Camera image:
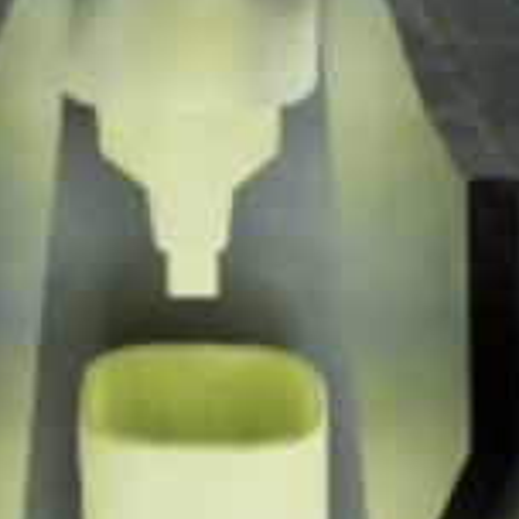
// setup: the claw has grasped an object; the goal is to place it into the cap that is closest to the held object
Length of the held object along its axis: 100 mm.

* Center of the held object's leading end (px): [192, 293]
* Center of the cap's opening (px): [201, 394]
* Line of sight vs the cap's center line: 54°

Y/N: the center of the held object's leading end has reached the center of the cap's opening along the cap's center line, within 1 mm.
No
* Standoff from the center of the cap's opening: 12 mm
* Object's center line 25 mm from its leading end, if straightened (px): [184, 45]
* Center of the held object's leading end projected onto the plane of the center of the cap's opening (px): [196, 405]

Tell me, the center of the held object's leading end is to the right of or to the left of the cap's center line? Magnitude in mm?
Left, 1 mm

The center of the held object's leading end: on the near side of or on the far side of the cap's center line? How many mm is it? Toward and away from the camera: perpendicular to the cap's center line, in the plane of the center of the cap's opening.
Near side, 2 mm
